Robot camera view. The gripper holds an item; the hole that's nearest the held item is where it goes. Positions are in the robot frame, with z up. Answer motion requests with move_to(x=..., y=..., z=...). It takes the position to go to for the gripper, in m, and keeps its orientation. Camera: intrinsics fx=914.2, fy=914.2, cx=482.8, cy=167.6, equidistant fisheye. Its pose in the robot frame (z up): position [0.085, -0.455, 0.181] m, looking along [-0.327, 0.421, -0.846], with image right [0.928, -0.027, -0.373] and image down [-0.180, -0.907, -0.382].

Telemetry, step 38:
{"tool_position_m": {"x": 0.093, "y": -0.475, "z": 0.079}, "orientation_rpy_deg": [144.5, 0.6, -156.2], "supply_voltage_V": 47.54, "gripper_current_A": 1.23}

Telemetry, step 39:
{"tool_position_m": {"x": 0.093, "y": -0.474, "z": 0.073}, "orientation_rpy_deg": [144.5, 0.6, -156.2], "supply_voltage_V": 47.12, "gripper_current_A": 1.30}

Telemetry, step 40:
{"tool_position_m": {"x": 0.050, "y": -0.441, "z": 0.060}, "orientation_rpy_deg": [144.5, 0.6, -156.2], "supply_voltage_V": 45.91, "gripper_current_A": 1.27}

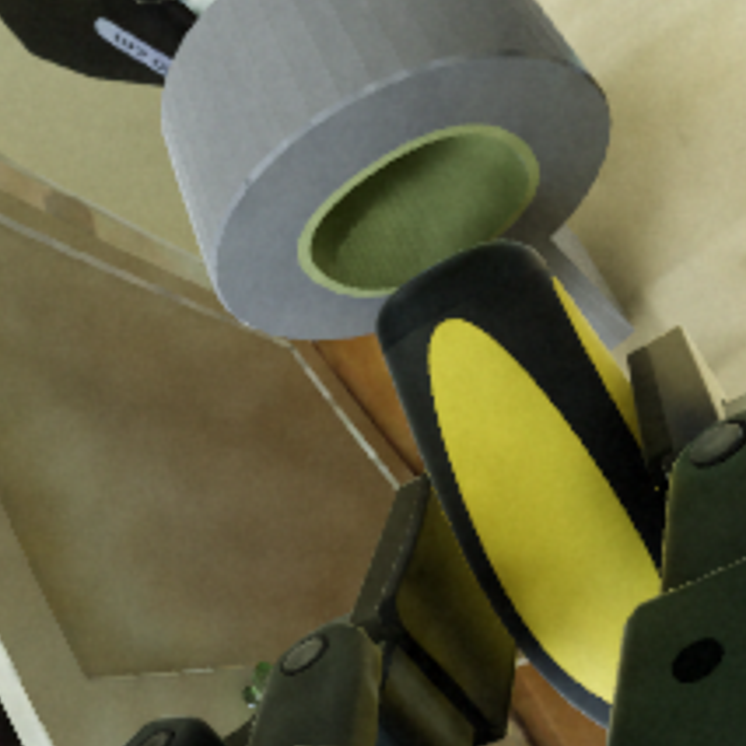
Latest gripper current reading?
1.27 A
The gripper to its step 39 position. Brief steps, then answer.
Now at {"x": 0.050, "y": -0.441, "z": 0.060}
Move by {"x": 0.043, "y": -0.033, "z": 0.013}
x: 0.050 + 0.043 = 0.093
y: -0.441 - 0.033 = -0.474
z: 0.060 + 0.013 = 0.073
Answer: move_to(x=0.093, y=-0.474, z=0.073)
